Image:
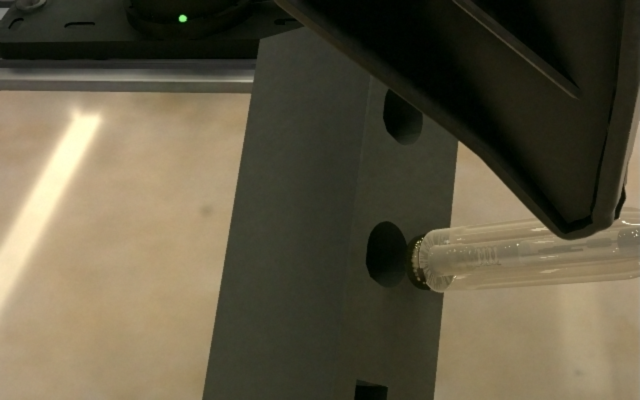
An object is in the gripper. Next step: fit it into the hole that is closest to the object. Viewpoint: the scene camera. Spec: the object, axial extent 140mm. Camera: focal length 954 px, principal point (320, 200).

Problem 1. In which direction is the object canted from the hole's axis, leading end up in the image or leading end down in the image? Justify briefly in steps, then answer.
Leading end at (417, 263)
50 mm back along its center line: (619, 243)
If it were straight, that would be at (622, 251)
The difference has a component of 8.3 px up in the image
At about 5.09 px/mm, that's 8.3 / 5.09 = 1.6 mm
Its rear end leans asin(1.6 / 50) = 2° that way, so its leading end points down in the image
=> Down
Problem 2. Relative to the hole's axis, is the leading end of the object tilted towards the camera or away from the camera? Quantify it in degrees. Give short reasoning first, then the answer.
If it were straight, the object would be seen about 54° from end-on
It's seen about 53° from end-on
Its rear end leans 54 - 53 = 1° towards the camera, so its leading end points away from the camera
=> Away, 1°
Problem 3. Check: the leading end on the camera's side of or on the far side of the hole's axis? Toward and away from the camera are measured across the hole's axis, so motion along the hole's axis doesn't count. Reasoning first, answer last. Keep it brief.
Leading end at (417, 263), hole at (387, 255)
Gap along the axis ≈ 5.6 mm
Pushed straight in, it lands at (397, 264)
Its miss has a component of 10.3 px away from the camera
Scale that way ≈ 2.61 px/mm
Offset = 10.3 / 2.61 = 3.9 mm
=> Far side
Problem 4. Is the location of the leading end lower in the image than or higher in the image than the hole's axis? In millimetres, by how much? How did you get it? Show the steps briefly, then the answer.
Leading end at (417, 263), hole at (387, 255)
Gap along the axis ≈ 5.6 mm
Pushed straight in, it lands at (397, 264)
Its miss has a component of 9.6 px down in the image
Scale that way ≈ 4.27 px/mm
Offset = 9.6 / 4.27 = 2.2 mm
=> Lower, 2.2 mm
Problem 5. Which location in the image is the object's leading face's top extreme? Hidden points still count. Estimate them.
(414, 236)
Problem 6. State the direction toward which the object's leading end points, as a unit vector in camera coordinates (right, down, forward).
[-0.73, 0.12, 0.68]
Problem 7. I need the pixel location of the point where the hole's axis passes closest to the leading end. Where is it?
(406, 253)
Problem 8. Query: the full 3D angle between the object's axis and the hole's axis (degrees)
2°
